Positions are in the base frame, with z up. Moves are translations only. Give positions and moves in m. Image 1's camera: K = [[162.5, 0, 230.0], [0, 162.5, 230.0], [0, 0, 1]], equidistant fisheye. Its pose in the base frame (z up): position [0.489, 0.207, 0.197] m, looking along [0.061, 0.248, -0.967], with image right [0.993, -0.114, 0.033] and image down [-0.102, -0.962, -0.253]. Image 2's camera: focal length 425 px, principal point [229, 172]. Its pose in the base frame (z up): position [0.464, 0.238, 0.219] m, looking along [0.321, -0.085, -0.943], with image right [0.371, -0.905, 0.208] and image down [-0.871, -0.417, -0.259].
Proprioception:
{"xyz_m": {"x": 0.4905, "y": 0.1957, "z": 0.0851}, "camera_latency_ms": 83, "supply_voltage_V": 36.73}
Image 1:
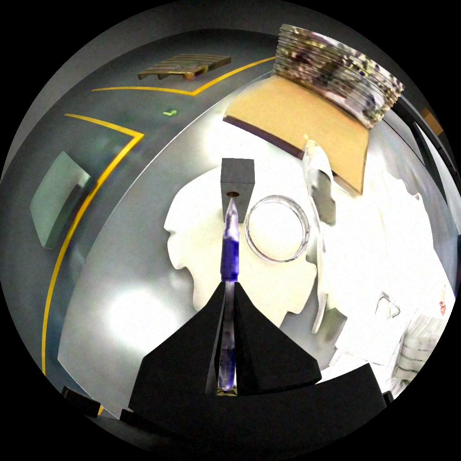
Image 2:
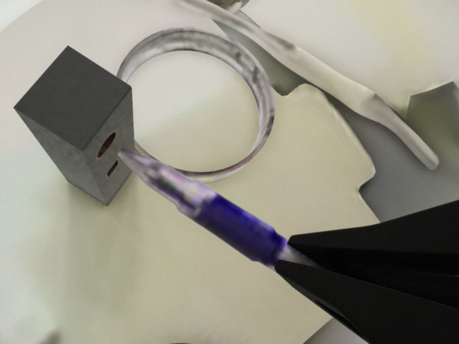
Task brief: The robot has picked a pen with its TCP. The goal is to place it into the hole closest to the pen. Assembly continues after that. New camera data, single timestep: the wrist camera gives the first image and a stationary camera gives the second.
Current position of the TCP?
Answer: {"x": 0.4905, "y": 0.1957, "z": 0.0851}

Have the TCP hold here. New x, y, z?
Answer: {"x": 0.4905, "y": 0.1957, "z": 0.0851}
